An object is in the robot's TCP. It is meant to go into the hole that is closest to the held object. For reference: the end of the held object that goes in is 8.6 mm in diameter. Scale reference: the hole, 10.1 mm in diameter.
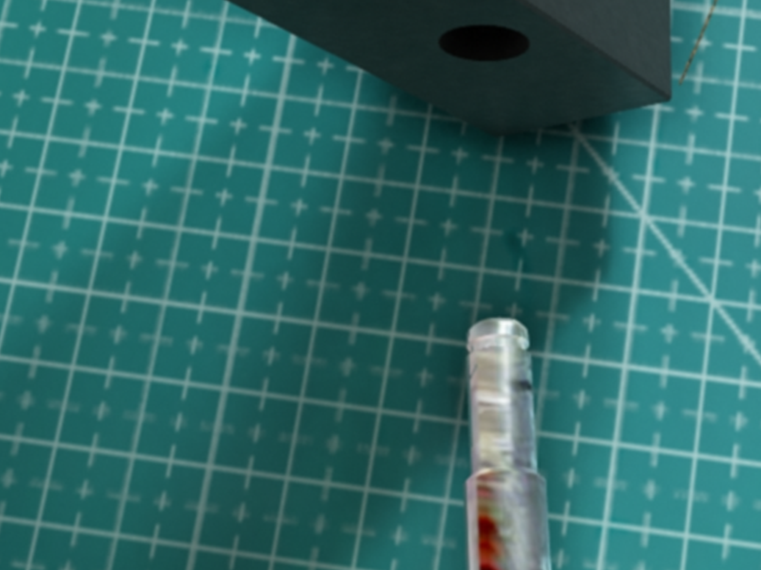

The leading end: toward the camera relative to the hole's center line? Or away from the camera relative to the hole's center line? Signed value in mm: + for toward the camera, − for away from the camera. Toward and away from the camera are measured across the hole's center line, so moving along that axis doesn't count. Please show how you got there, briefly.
Leading end at x=497, y=326, hole at x=484, y=43
Gap along the axis ≈ 30.8 mm
Pushed straight in, it lands at x=501, y=64
Its miss has a component of 20.1 px away from the camera
Scale that way ≈ 3.45 px/mm
Offset = 20.1 / 3.45 = 5.8 mm
So: -5.8

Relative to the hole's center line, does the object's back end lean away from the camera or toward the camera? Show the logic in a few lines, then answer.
If it were straight, the object would be seen about 78° from end-on
It's seen about 67° from end-on
Its back end leans 78 - 67 = 11° toward the camera, so its leading end points away from the camera
So: Toward
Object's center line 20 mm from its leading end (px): x=505, y=506
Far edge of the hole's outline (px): x=484, y=61
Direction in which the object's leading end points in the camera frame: [-0.05, -0.90, 0.43]
